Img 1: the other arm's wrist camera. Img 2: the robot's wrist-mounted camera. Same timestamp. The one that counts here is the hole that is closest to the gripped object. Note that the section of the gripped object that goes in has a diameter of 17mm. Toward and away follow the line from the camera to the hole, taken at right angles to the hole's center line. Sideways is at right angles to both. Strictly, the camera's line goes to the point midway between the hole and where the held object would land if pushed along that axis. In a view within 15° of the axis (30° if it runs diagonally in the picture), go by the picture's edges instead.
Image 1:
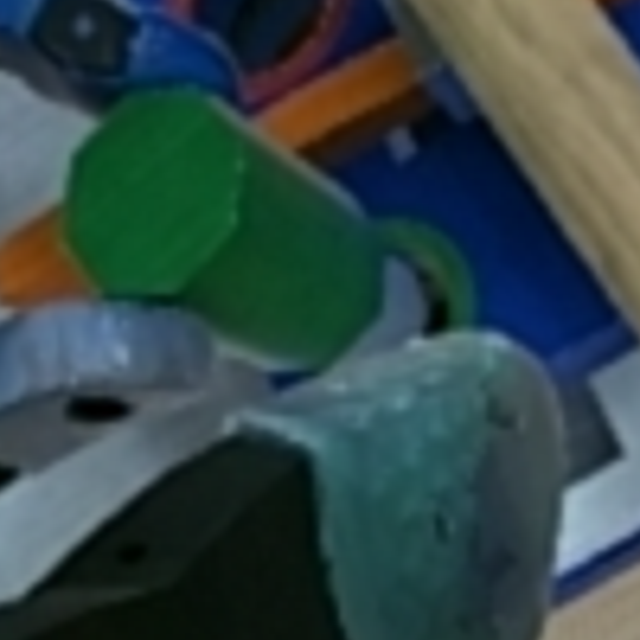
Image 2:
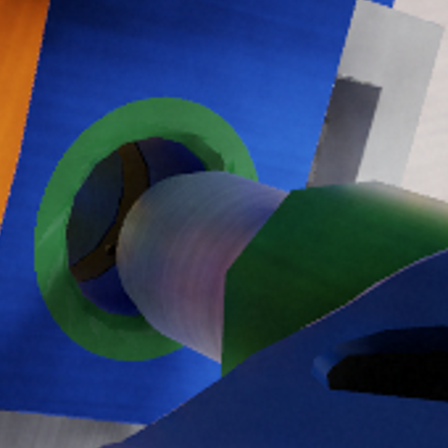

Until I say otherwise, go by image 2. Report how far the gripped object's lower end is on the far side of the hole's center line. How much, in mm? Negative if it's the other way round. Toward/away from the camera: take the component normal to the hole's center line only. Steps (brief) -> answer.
Image 2: leading end at (177, 245), hole at (152, 231)
Image 1: leading end at (379, 321), hole at (385, 314)
Let g be the gap along the axis, d the offset away from image 2's camera, and s the offset downward in image 2
s ≈ 0.3 mm
In image 2 it looks 2.8 mm out along the axis: 0.59 g + 0.81 d = 2.8
In image 1 it looks 0.2 mm out along the axis: 0.43 g - 0.66 d + 0.61 s = 0.2
Solving: g = 2.5 mm, d = 1.6 mm
Answer: 1.6
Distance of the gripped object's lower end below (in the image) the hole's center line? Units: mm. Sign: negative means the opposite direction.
0.3
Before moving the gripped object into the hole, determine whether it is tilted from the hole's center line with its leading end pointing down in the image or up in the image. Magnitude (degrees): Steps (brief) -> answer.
Leading end at (177, 245)
20 mm back along its center line: (300, 296)
If it were straight, that would be at (302, 296)
The difference has a component of 1.2 px down in the image
At about 11.24 px/mm, that's 1.2 / 11.24 = 0.1 mm
Its tail end leans asin(0.1 / 20) = 0° that way
Answer: 0°
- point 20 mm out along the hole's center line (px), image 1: (327, 281)
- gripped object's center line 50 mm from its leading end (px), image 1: (207, 225)
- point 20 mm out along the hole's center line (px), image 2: (273, 280)
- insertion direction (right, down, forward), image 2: [-0.56, -0.22, 0.80]
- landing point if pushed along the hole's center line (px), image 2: (163, 239)
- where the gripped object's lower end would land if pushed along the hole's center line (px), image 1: (385, 325)
